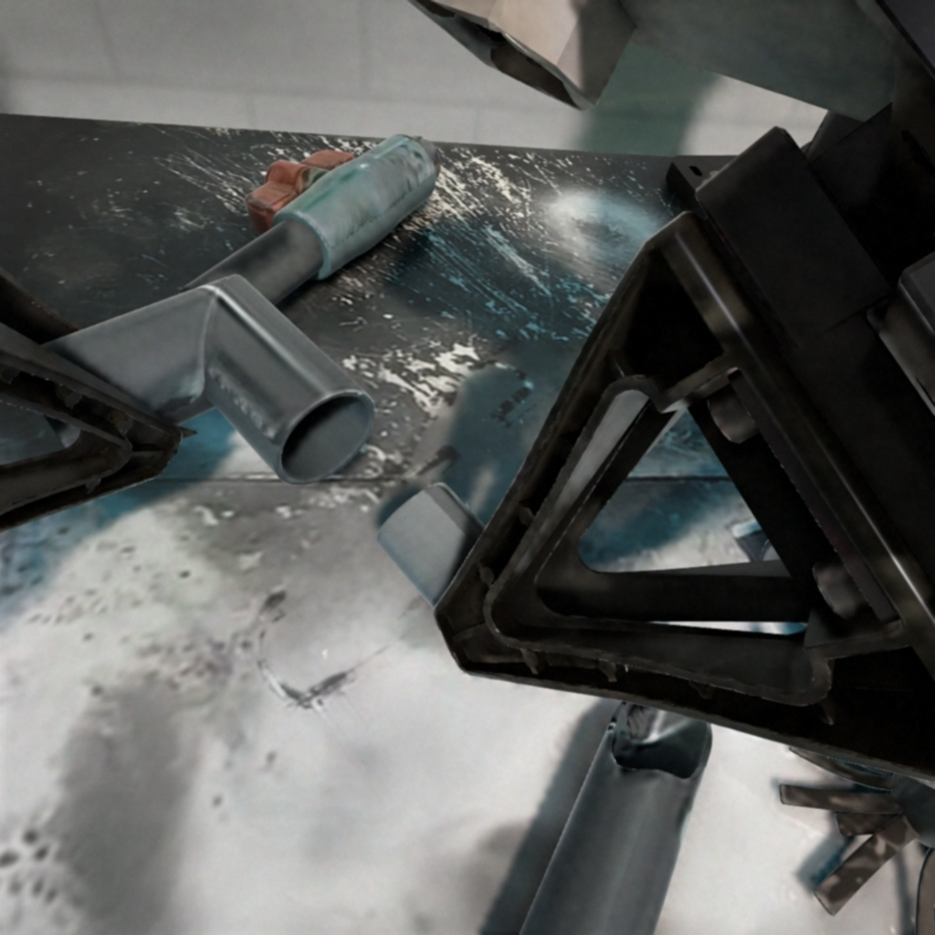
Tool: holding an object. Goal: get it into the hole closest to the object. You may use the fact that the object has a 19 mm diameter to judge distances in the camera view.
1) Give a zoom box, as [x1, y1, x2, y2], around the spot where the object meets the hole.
[220, 330, 550, 660]
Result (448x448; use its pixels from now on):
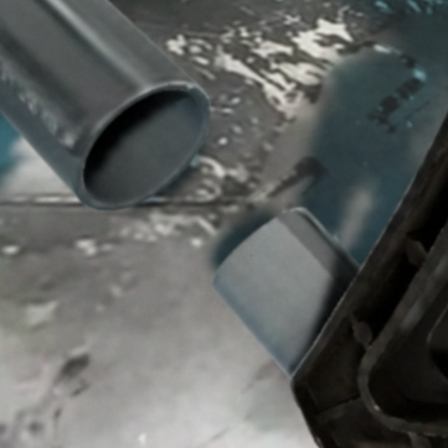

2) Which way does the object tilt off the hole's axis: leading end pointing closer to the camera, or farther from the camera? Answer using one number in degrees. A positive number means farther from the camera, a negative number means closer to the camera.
-6

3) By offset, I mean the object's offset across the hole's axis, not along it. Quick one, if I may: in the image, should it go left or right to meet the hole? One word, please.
left

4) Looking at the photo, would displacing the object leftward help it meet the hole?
Yes

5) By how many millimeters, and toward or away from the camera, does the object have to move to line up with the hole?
0.6 mm away from the camera.

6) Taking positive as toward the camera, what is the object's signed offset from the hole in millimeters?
+0.6 mm
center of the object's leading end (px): (258, 246)
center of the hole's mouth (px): (147, 149)
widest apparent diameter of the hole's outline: 145 px
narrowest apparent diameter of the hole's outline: 80 px
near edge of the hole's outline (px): (116, 118)
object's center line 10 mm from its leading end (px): (300, 293)
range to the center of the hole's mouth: 14.0 cm
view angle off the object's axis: 73°
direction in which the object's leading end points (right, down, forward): [-0.67, -0.69, 0.28]

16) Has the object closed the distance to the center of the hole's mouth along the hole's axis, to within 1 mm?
no
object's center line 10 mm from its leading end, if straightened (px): (301, 290)
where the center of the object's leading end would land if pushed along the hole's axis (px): (153, 140)
